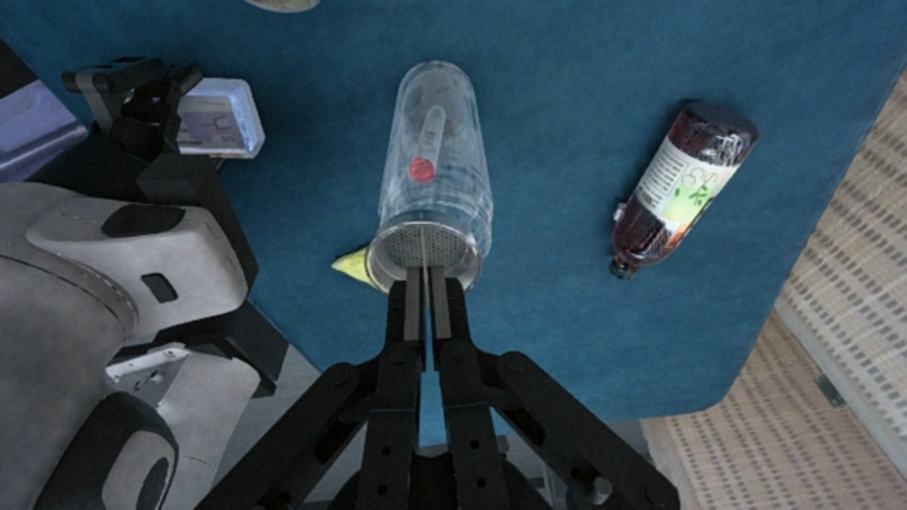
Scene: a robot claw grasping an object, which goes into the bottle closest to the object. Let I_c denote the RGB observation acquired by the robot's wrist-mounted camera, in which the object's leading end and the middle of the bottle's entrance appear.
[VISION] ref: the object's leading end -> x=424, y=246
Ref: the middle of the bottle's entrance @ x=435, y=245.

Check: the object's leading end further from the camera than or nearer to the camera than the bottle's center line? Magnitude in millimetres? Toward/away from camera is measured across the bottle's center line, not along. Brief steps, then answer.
Leading end at x=424, y=246, bottle at x=435, y=245
Gap along the axis ≈ 22.7 mm
Pushed straight in, it lands at x=425, y=215
Its miss has a component of 29.2 px nearer to the camera
Scale that way ≈ 1.46 px/mm
Offset = 29.2 / 1.46 = 20.0 mm
=> Nearer, 20.0 mm

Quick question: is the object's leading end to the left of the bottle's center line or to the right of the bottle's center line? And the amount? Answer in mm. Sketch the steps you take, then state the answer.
Leading end at x=424, y=246, bottle at x=435, y=245
Gap along the axis ≈ 22.7 mm
Pushed straight in, it lands at x=425, y=215
Its miss has a component of 10.6 px to the left
Scale that way ≈ 1.94 px/mm
Offset = 10.6 / 1.94 = 5.5 mm
=> Left, 5.5 mm

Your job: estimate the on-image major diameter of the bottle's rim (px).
100 px

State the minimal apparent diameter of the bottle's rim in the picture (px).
73 px

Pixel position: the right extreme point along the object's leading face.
x=472, y=248

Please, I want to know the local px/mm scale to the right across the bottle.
1.9

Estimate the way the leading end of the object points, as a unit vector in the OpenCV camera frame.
[-0.02, -0.69, 0.72]

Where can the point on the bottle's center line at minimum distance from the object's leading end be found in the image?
x=435, y=276
